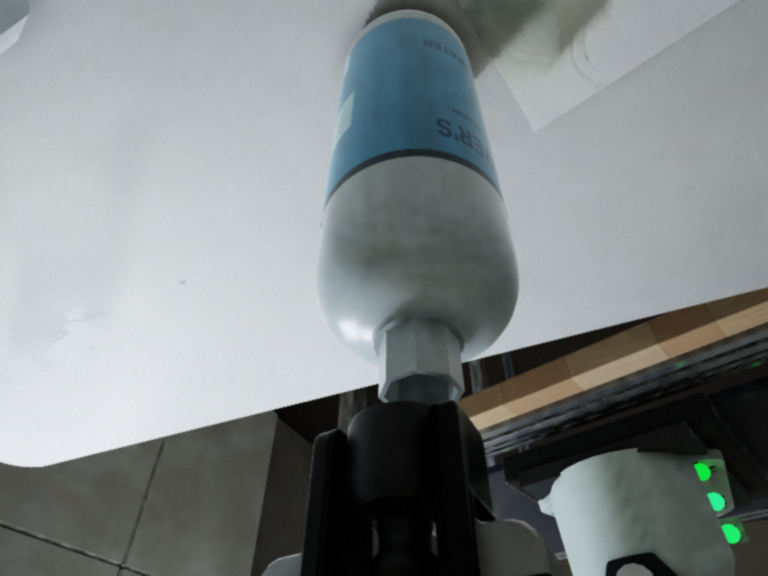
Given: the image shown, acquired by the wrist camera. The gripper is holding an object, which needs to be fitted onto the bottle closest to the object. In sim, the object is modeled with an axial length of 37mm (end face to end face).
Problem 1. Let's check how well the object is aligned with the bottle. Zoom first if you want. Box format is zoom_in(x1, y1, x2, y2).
zoom_in(240, 266, 550, 576)
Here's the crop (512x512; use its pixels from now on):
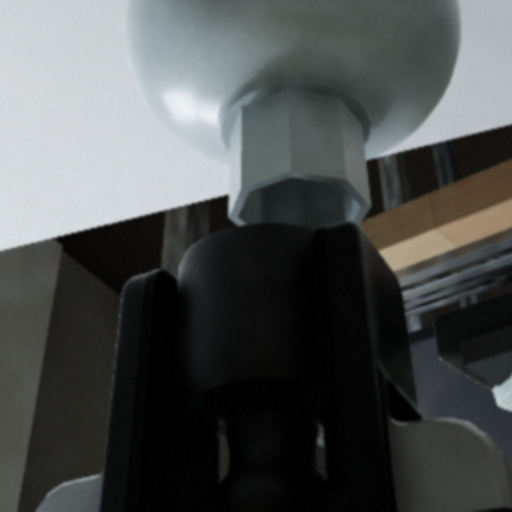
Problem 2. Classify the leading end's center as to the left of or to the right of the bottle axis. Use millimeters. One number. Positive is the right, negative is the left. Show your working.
Leading end at (267, 265), bottle at (299, 212)
Gap along the axis ≈ 7.1 mm
Pushed straight on, it lands at (266, 226)
Its miss has a component of 33.0 px to the left
Scale that way ≈ 6.25 px/mm
Offset = 33.0 / 6.25 = 5.3 mm
=> -5.3
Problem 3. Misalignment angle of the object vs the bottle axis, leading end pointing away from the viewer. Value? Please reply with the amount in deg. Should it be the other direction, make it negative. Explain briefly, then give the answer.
Leading end at (267, 265)
30 mm back along its center line: (273, 473)
If it were straight, that would be at (270, 472)
The difference has a component of 0.2 px away from the viewer
At about 2.4 px/mm, that's 0.2 / 2.4 = 0.1 mm
Its tail end leans asin(0.1 / 30) = 0° that way
=> 0
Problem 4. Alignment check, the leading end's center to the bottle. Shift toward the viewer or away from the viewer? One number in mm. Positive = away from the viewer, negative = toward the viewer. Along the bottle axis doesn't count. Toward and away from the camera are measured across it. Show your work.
Leading end at (267, 265), bottle at (299, 212)
Gap along the axis ≈ 7.1 mm
Pushed straight on, it lands at (266, 226)
Its miss has a component of 13.3 px away from the viewer
Scale that way ≈ 3.32 px/mm
Offset = 13.3 / 3.32 = 4.0 mm
=> -4.0
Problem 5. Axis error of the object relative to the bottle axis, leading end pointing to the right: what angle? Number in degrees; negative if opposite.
-1
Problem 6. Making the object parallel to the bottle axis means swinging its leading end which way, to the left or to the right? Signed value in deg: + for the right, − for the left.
+1
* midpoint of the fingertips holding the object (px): (263, 275)
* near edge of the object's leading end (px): (264, 219)
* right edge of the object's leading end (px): (355, 263)
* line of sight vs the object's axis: 62°
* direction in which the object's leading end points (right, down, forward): [0.00, -0.73, 0.69]
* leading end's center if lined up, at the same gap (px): (301, 252)
